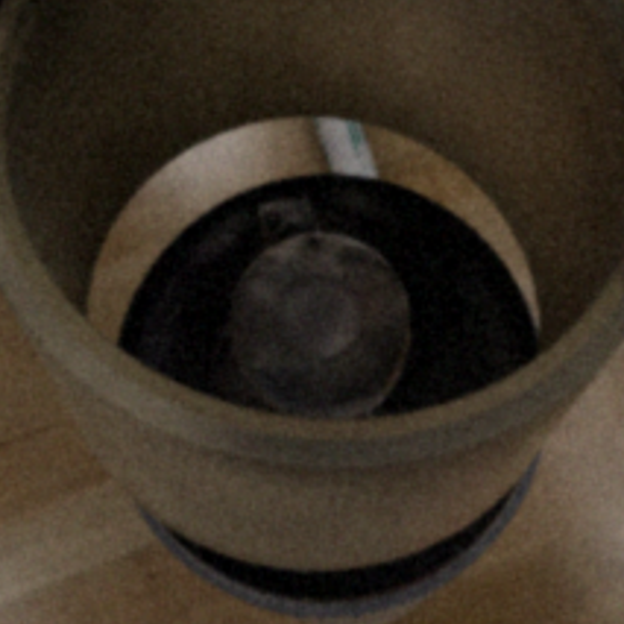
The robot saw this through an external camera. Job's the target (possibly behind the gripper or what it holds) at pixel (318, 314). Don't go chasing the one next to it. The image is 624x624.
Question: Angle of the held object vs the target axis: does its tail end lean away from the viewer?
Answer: yes
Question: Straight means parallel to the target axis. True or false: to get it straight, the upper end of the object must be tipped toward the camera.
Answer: True
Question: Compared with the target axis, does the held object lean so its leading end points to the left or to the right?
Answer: left
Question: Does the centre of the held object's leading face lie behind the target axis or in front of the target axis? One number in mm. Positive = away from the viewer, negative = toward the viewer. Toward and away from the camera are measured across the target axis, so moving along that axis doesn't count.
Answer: -0.6
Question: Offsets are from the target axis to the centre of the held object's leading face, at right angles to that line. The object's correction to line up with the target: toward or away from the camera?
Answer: Away
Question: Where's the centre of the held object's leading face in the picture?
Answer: (316, 308)
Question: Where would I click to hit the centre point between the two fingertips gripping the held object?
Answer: (339, 178)
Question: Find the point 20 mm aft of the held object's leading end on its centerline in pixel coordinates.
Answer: (323, 239)
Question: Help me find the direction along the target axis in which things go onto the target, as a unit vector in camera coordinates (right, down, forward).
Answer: [0.00, 0.35, 0.94]
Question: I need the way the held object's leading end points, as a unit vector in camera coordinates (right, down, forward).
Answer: [-0.08, 0.45, 0.89]
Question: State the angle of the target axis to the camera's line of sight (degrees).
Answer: 16
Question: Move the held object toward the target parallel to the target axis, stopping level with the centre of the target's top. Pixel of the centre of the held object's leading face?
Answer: (318, 319)
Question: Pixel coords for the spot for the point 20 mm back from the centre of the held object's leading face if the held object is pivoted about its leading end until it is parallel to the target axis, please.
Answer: (308, 256)
